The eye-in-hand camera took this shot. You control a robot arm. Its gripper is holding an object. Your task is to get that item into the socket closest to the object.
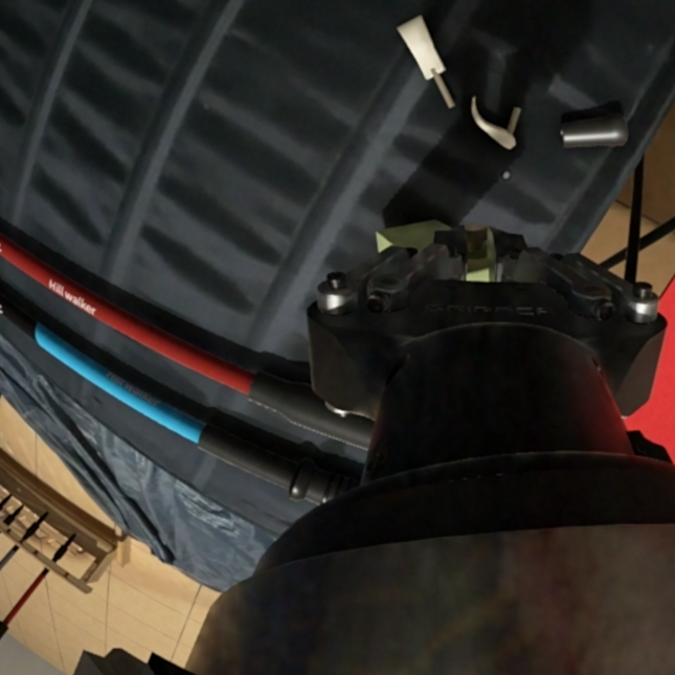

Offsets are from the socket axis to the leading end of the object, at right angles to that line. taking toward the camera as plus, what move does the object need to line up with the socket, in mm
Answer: +3.7 mm
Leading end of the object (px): [476, 247]
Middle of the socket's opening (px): [476, 254]
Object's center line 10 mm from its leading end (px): [474, 227]
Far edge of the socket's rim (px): [476, 250]
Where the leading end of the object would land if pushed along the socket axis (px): [476, 252]
